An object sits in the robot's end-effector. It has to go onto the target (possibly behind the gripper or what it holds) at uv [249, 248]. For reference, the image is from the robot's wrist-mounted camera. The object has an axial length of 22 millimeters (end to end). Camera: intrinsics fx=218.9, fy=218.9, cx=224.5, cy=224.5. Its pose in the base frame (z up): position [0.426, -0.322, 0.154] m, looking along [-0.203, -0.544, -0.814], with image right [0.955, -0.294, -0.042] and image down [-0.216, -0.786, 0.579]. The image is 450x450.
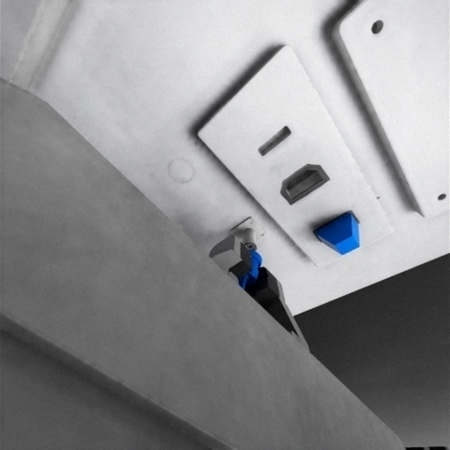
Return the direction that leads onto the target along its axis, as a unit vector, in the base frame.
[0.00, 0.00, -1.00]
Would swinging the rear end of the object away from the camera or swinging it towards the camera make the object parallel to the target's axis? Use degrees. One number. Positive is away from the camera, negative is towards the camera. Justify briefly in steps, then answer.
Leading end at (249,257)
20 mm back along its center line: (241,286)
If it were straight, that would be at (251,285)
The difference has a component of 1.0 px away from the camera
At about 1.29 px/mm, that's 1.0 / 1.29 = 0.8 mm
Its rear end leans asin(0.8 / 20) = 2° that way, so its leading end points towards the camera
=> -2
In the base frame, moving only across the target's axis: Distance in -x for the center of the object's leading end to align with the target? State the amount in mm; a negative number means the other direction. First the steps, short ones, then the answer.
Move right ≈ 0.4 mm, along [0.98, -0.18, 0.00]
Move away from the camera ≈ -1.5 mm, along [-0.18, -0.98, 0.00]
x: 0.4 × 0.98 + -1.5 × -0.18 = 0.7 mm
=> -0.7
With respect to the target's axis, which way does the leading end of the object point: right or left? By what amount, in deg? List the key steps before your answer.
Leading end at (249,257)
20 mm back along its center line: (241,286)
If it were straight, that would be at (251,285)
The difference has a component of 10.3 px left
At about 1.98 px/mm, that's 10.3 / 1.98 = 5.2 mm
Its rear end leans asin(5.2 / 20) = 15° that way, so its leading end points right
=> Right, 15°
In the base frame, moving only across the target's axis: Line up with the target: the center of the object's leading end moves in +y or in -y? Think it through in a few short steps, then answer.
Move right ≈ 0.4 mm, along [0.98, -0.18, 0.00]
Move away from the camera ≈ -1.5 mm, along [-0.18, -0.98, 0.00]
y: 0.4 × -0.18 + -1.5 × -0.98 = 1.4 mm
=> +y
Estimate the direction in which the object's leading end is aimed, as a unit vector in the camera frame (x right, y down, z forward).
[0.30, -0.61, 0.74]
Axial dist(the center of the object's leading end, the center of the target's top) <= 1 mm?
No
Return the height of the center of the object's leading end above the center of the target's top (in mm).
6.3 mm
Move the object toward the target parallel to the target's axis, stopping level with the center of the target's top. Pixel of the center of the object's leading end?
(249,250)
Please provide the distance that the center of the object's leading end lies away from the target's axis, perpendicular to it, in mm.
1.5 mm
